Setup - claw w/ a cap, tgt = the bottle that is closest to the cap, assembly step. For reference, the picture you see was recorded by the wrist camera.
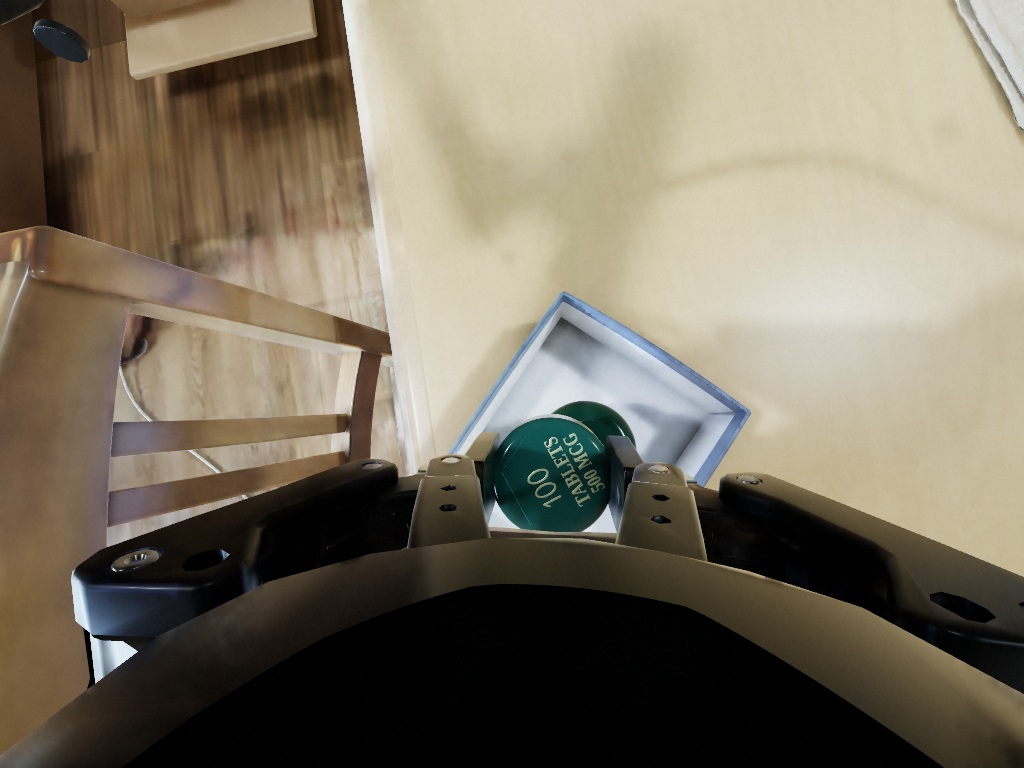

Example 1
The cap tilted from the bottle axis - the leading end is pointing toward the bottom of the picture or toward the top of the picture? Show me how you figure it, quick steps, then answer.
Leading end at (551, 467)
10 mm back along its center line: (551, 474)
If it were straight, that would be at (552, 471)
The difference has a component of 2.7 px toward the bottom of the picture
At about 2.97 px/mm, that's 2.7 / 2.97 = 0.9 mm
Its tail end leans asin(0.9 / 10) = 5° that way, so its leading end points toward the top of the picture
Final answer: Up

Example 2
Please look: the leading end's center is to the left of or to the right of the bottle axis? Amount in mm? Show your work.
Leading end at (551, 467), bottle at (590, 455)
Gap along the axis ≈ 34.7 mm
Pushed straight on, it lands at (551, 458)
Its miss has a component of 38.8 px left
Scale that way ≈ 2.27 px/mm
Offset = 38.8 / 2.27 = 17.1 mm
Final answer: 17.1 mm left

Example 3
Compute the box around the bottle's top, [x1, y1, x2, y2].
[554, 420, 625, 491]

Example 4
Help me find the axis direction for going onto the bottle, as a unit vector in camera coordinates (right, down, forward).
[0.09, 0.07, 0.99]

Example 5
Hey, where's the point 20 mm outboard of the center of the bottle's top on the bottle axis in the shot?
(595, 460)

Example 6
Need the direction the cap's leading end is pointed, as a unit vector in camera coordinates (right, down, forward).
[0.10, -0.02, 0.99]

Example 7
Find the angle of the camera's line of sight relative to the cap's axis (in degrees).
12
